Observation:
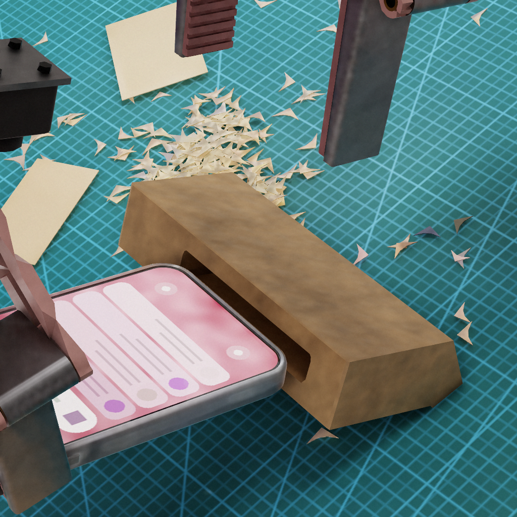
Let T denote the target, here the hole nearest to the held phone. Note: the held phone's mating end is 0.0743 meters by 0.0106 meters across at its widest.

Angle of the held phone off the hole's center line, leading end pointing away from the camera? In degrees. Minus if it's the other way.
-4

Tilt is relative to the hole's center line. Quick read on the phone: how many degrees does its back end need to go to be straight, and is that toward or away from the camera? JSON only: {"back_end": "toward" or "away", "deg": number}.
{"back_end": "toward", "deg": 4}

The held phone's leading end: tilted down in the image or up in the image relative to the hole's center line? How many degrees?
up, 7°

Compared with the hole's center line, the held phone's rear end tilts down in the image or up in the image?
down

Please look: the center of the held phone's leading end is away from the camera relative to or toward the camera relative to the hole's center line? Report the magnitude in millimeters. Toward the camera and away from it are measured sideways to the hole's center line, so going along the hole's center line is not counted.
away, 1.6 mm

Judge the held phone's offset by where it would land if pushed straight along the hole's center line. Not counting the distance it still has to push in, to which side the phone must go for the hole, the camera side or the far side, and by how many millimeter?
To the camera side, 1.6 mm.

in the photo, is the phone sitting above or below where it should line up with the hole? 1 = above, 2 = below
2

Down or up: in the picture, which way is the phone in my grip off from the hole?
down
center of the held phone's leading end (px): (234, 320)
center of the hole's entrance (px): (241, 314)
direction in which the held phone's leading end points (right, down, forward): [0.79, -0.24, 0.57]
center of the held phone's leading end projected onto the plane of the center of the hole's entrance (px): (239, 319)
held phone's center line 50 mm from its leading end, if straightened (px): (116, 340)
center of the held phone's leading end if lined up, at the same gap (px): (235, 315)
